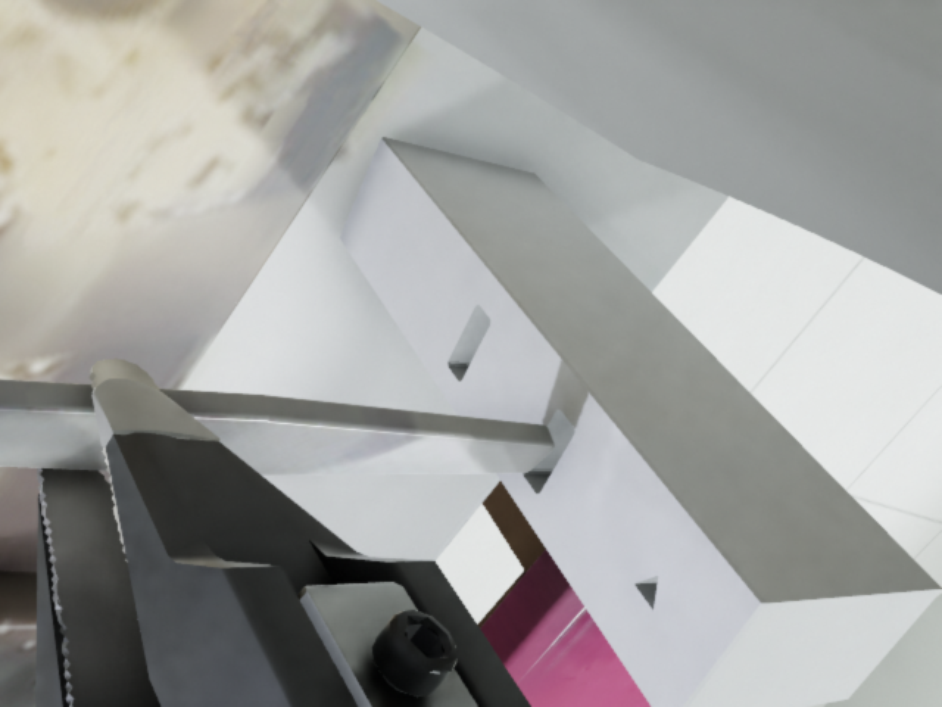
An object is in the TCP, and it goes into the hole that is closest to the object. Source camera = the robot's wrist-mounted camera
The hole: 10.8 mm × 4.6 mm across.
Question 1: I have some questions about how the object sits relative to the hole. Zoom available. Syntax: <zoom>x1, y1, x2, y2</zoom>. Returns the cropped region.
<zoom>320, 230, 670, 580</zoom>
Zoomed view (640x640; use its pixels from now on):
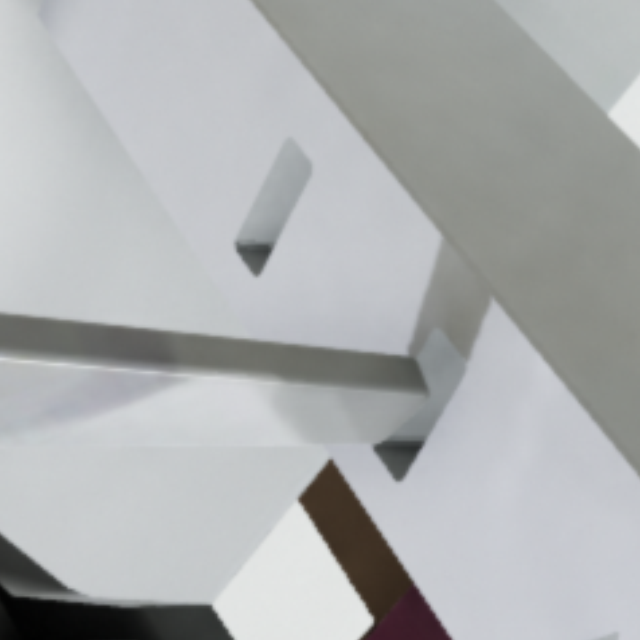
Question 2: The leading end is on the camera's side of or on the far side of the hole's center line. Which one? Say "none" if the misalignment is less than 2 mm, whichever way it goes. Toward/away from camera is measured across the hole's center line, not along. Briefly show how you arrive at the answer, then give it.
Leading end at x=402, y=401, hole at x=417, y=405
Gap along the axis ≈ 1.6 mm
Pushed straight in, it lands at x=420, y=401
Its miss has a component of 2.3 px towards the camera
Scale that way ≈ 9.47 px/mm
Offset = 2.3 / 9.47 = 0.2 mm
Answer: none
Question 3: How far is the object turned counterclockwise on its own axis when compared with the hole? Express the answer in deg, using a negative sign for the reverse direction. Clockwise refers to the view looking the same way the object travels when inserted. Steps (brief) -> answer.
Across its leading end, its midline runs from x=394, y=380 to x=410, y=422
Matched to the hole, that would run from x=391, y=384 to x=414, y=417
So it's rolled about 16° clockwise
Answer: -16
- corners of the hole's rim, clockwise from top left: x=436, y=323, x=469, y=366, x=399, y=486, x=368, y=442
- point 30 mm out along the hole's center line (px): x=34, y=390
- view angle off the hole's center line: 50 deg
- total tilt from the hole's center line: 0 deg
